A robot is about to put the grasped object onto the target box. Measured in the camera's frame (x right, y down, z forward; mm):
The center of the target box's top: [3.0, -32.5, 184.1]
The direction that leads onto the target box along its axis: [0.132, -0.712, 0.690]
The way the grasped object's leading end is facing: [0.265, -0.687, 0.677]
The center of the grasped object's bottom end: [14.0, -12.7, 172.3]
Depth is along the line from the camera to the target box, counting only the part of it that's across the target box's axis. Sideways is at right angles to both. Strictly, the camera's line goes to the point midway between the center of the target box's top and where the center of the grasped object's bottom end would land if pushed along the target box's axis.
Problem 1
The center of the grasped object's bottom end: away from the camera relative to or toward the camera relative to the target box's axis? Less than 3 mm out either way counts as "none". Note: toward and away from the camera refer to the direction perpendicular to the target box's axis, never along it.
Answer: Away

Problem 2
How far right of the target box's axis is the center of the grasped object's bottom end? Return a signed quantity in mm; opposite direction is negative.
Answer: 14.3

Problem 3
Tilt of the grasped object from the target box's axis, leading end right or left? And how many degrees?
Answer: Right, 8°
